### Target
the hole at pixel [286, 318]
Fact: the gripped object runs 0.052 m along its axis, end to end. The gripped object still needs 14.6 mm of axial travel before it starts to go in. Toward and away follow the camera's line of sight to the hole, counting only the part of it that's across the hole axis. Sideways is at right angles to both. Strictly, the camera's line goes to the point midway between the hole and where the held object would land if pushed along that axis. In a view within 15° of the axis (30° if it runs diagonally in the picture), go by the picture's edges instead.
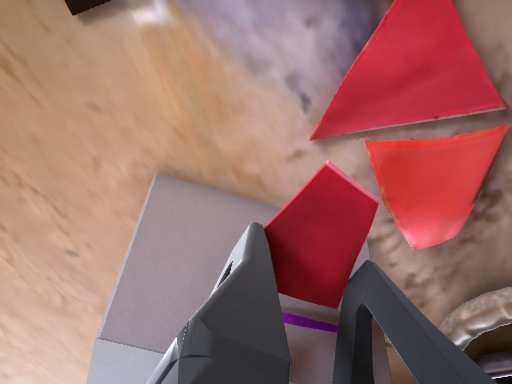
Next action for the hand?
Tilt the gripped object's rear end 5° left and 3° towards the camera, pivoting on its leading end. Shift the gripped object 6.0 mm right and 5.3 mm away from the camera. Then push it straight in.
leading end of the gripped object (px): (280, 292)
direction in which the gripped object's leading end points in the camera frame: [-0.39, 0.75, 0.53]
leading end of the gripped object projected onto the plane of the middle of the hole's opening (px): (267, 320)
